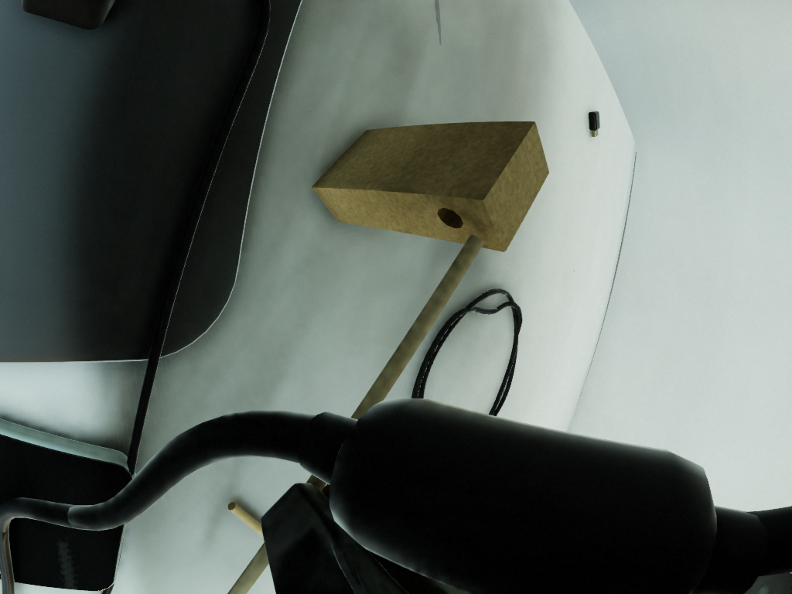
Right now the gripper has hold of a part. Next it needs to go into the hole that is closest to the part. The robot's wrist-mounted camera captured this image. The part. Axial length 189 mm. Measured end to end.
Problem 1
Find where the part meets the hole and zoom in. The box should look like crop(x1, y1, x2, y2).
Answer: crop(400, 170, 590, 360)
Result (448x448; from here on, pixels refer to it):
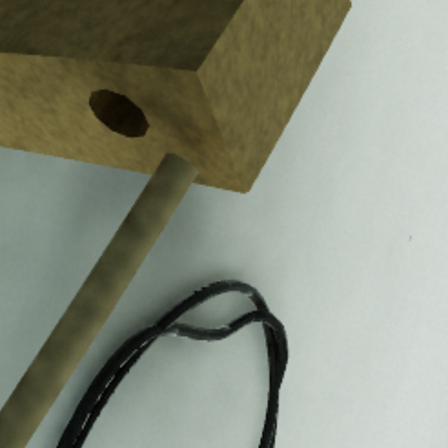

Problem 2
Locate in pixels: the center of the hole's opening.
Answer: (118, 113)

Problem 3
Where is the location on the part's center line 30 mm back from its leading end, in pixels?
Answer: (38, 390)

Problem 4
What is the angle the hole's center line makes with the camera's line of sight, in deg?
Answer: 58.3°

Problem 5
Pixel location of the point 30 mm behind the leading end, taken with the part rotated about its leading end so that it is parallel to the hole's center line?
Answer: (41, 381)

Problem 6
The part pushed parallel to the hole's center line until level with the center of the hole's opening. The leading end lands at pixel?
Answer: (195, 141)

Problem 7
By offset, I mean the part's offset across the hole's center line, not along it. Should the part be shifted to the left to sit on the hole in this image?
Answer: Yes

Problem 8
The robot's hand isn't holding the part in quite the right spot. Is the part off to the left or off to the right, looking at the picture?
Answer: It's off to the right.

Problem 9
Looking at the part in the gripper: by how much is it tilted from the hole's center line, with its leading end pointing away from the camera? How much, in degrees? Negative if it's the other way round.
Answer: -15.3

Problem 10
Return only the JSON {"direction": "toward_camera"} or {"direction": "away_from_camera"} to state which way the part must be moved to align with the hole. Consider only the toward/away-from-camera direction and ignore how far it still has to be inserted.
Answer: {"direction": "away_from_camera"}

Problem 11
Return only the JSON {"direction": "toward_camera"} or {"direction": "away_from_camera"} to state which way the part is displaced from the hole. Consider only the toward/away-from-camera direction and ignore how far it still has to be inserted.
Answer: {"direction": "toward_camera"}
